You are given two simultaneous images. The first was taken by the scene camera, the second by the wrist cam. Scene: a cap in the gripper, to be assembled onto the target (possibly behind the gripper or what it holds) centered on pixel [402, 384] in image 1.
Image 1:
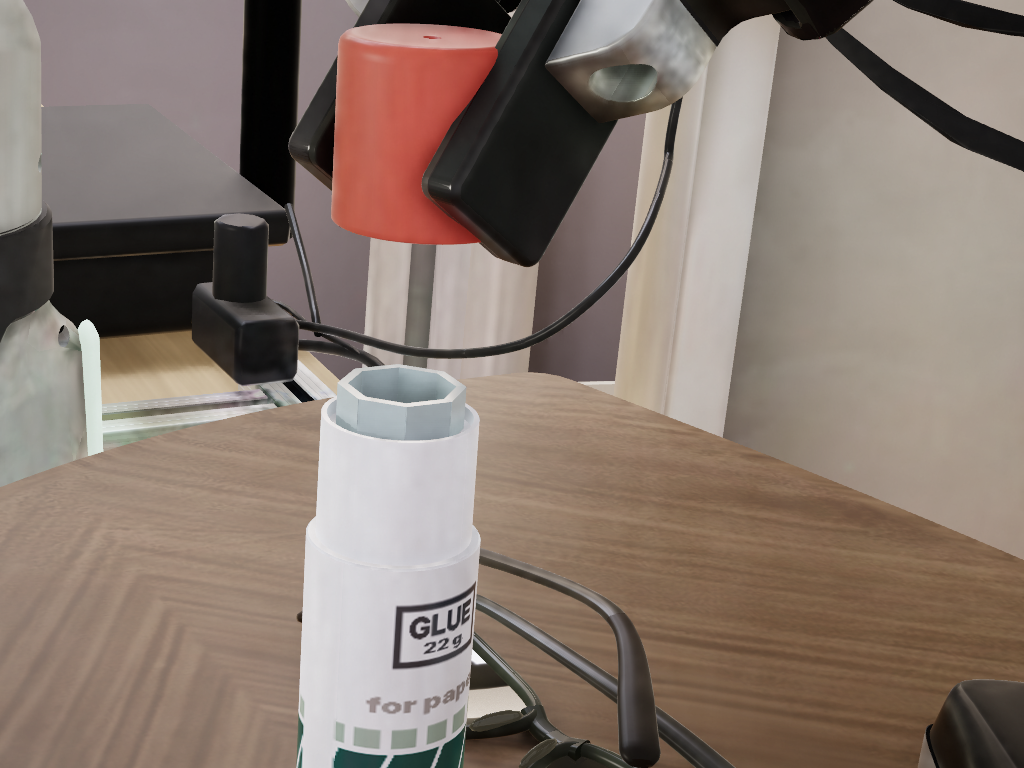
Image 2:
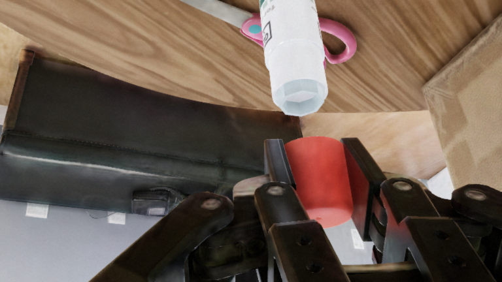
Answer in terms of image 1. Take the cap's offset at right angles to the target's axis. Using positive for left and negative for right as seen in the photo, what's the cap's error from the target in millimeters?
-2 mm

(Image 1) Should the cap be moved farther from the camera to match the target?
No

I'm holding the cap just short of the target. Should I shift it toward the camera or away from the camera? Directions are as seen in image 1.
I should shift it toward the camera.
